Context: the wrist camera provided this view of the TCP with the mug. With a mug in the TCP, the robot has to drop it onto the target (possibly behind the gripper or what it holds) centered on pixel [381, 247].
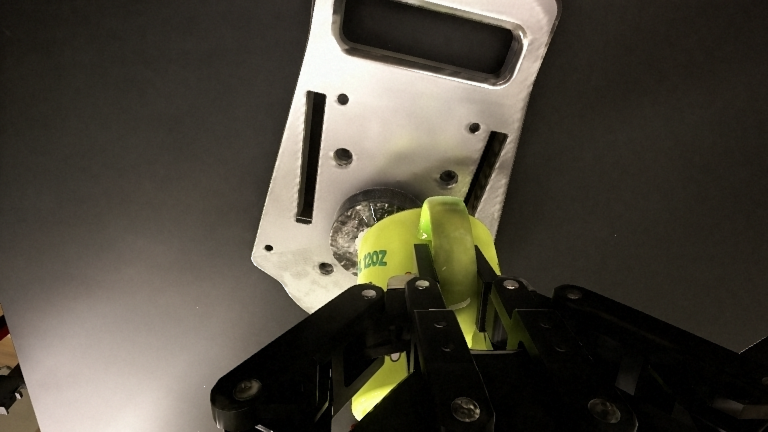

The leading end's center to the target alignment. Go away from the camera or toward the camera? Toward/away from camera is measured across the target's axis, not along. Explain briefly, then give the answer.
Leading end at [425, 252], target at [381, 247]
Gap along the axis ≈ 11.3 mm
Pushed straight on, it lands at [424, 241]
Its miss has a component of 6.6 px toward the camera
Scale that way ≈ 1.15 px/mm
Offset = 6.6 / 1.15 = 5.7 mm
Answer: away
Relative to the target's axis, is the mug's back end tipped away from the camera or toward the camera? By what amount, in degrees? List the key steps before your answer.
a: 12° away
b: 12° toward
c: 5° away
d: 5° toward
If it were straight, the mug would be seen about 41° from end-on
It's seen about 53° from end-on
Its back end leans 53 - 41 = 12° away from the camera, so its leading end points toward the camera
Answer: a
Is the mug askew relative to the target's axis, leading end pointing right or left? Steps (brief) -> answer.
Leading end at [425, 252]
10 mm back along its center line: [426, 264]
If it were straight, that would be at [425, 262]
The difference has a component of 0.7 px right
At about 1.61 px/mm, that's 0.7 / 1.61 = 0.4 mm
Its back end leans asin(0.4 / 10) = 2° that way, so its leading end points left
Answer: left
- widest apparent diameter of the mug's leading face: 135 px
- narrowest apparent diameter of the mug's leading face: 81 px
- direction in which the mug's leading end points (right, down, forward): [0.00, -0.74, 0.67]
